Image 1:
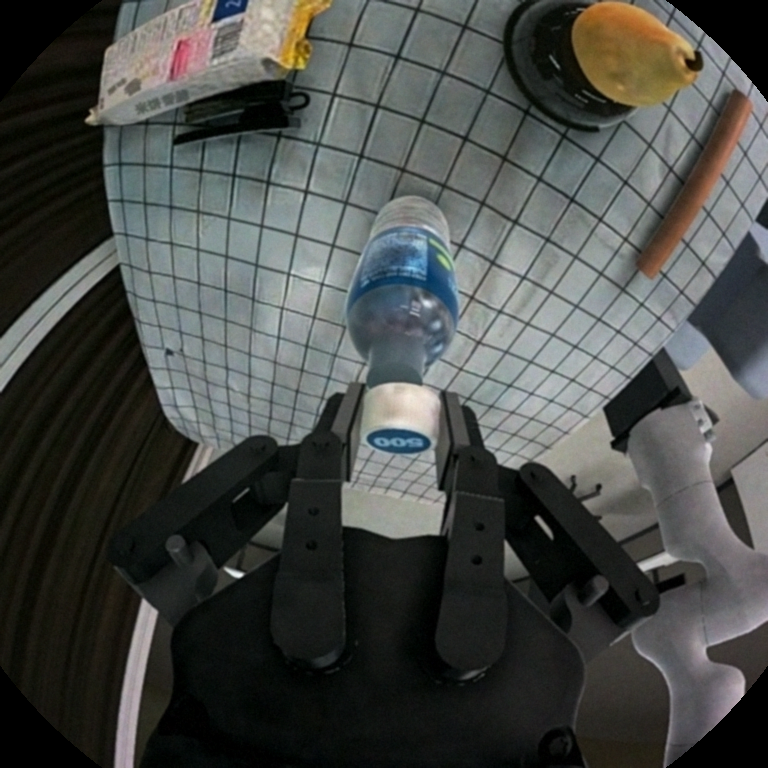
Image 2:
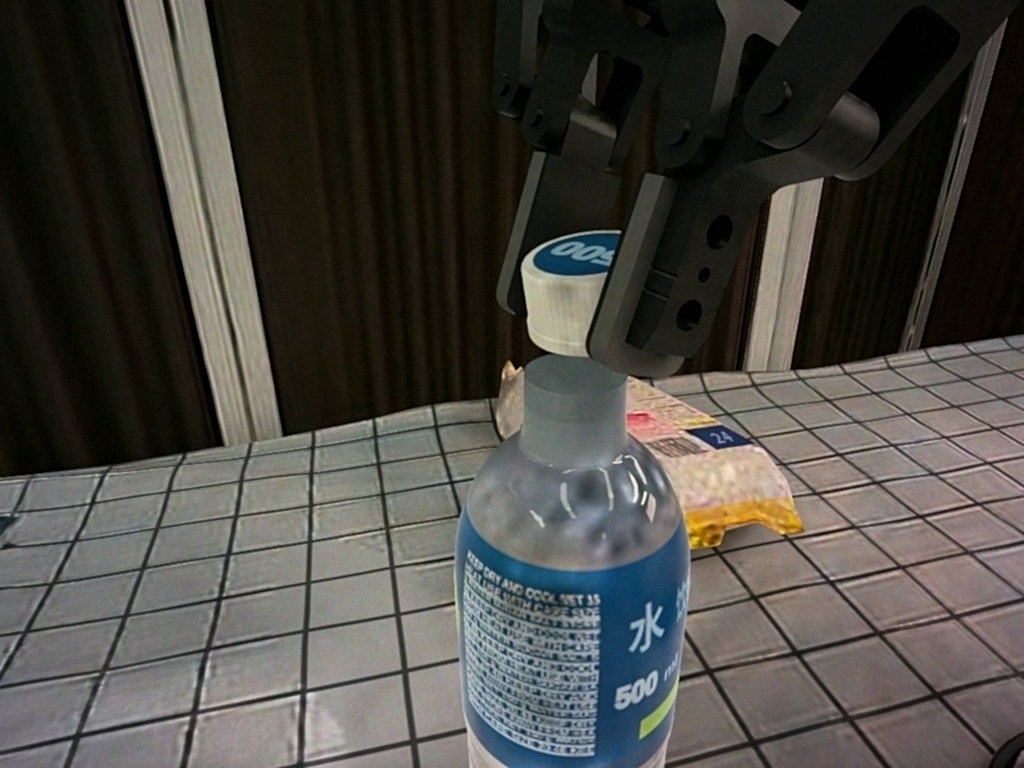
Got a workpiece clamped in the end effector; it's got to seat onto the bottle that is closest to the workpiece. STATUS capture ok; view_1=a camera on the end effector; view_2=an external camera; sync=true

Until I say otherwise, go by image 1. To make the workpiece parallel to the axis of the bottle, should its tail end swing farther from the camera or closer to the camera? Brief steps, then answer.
If it were straight, the workpiece would be seen about 51° from end-on
It's seen about 61° from end-on
Its tail end leans 61 - 51 = 10° farther from the camera, so its leading end points closer to the camera
Final answer: closer
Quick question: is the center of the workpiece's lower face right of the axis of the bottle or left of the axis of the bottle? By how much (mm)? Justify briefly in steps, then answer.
Leading end at (402, 403), bottle at (394, 382)
Gap along the axis ≈ 13.3 mm
Pushed straight on, it lands at (404, 380)
Its miss has a component of 9.5 px right
Scale that way ≈ 2.3 px/mm
Offset = 9.5 / 2.3 = 4.1 mm
Final answer: 4.1 mm right
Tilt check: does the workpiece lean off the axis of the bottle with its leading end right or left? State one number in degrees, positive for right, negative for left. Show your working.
Leading end at (402, 403)
10 mm back along its center line: (400, 425)
If it were straight, that would be at (400, 423)
The difference has a component of 0.3 px right
At about 2.57 px/mm, that's 0.3 / 2.57 = 0.1 mm
Its tail end leans asin(0.1 / 10) = 1° that way, so its leading end points left
Final answer: -1
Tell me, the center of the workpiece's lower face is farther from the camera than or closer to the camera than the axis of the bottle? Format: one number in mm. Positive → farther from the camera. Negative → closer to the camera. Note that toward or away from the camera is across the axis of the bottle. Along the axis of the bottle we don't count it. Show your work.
Image 1: leading end at (402, 403), bottle at (394, 382)
Image 2: leading end at (596, 323), bottle at (575, 372)
Let g be the gap along the axis, d the offset away from image 1's camera, and s the offset to the right in image 1
s ≈ 4.1 mm
In image 1 it looks 8.0 mm out along the axis: 0.74 g + 0.68 d - 0.01 s = 8.0
In image 2 it looks 11.3 mm out along the axis: 0.91 g - 0.24 d - 0.33 s = 11.3
Solving: g = 13.2 mm, d = -2.6 mm
Final answer: -2.6
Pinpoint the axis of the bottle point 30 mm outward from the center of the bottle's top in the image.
(387, 440)
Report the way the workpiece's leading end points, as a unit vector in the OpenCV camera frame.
[0.10, -0.84, 0.54]
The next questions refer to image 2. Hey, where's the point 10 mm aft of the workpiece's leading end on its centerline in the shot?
(592, 283)
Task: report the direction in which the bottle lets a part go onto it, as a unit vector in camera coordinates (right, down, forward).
[0.02, 0.90, 0.43]
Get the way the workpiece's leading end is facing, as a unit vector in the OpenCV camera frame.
[0.15, 0.85, 0.51]
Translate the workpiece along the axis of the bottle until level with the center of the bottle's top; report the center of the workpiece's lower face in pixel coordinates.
(594, 375)
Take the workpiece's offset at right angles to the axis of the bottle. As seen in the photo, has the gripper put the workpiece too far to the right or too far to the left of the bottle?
It has put it too far to the right.
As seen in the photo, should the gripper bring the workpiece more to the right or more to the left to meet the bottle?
It should bring it more to the left.
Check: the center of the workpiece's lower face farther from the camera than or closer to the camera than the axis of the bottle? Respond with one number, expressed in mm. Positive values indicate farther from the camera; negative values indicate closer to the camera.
-1.8
